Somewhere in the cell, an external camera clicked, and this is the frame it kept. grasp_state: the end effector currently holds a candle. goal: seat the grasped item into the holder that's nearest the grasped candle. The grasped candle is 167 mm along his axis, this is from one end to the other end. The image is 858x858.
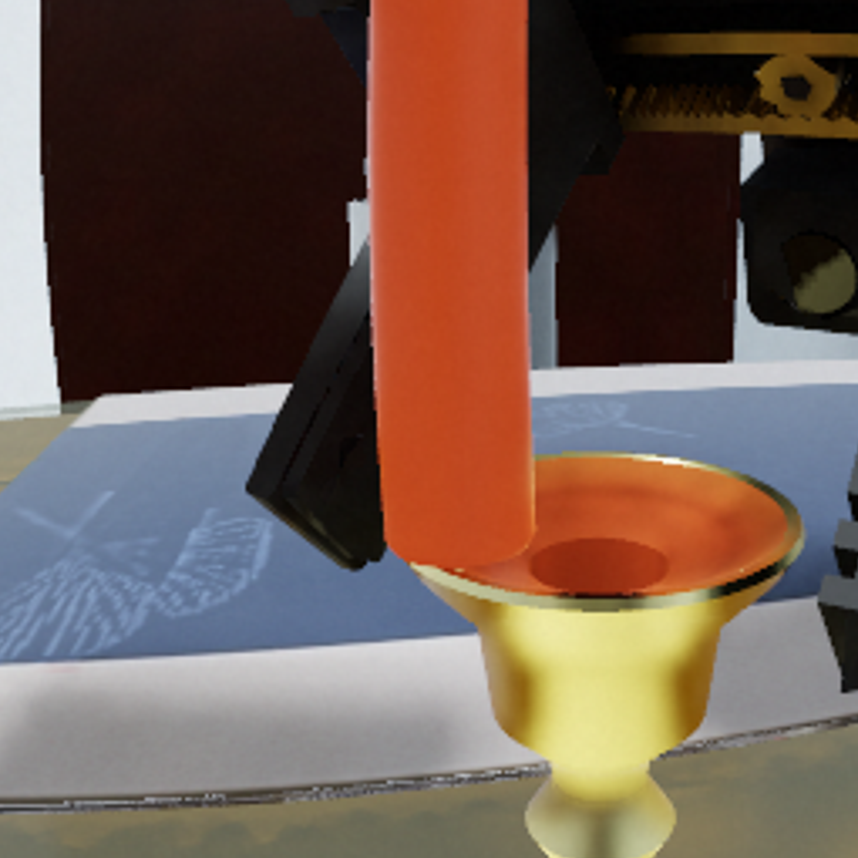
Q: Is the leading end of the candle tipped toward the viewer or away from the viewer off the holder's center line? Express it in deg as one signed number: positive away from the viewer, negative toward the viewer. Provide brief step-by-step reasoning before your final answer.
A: If it were straight, the candle would be seen about 67° from end-on
It's seen about 72° from end-on
Its back end leans 72 - 67 = 5° away from the viewer, so its leading end points toward the viewer
=> -5
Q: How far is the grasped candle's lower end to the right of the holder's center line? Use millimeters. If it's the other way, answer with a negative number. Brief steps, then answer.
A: Leading end at [460, 545], holder at [599, 511]
Gap along the axis ≈ 0.5 mm
Pushed straight in, it lands at [461, 551]
Its miss has a component of 139.0 px to the left
Scale that way ≈ 12.34 px/mm
Offset = 139.0 / 12.34 = 11.3 mm
=> -11.3
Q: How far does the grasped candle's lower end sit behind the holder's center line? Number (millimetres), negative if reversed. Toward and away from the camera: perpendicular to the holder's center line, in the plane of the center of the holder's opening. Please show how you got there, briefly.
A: Leading end at [460, 545], holder at [599, 511]
Gap along the axis ≈ 0.5 mm
Pushed straight in, it lands at [461, 551]
Its miss has a component of 38.0 px toward the viewer
Scale that way ≈ 4.6 px/mm
Offset = 38.0 / 4.6 = 8.3 mm
=> -8.3
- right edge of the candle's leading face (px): [536, 542]
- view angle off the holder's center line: 69 degrees
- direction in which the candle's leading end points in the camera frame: [0.00, 0.97, 0.24]
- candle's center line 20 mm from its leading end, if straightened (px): [452, 282]
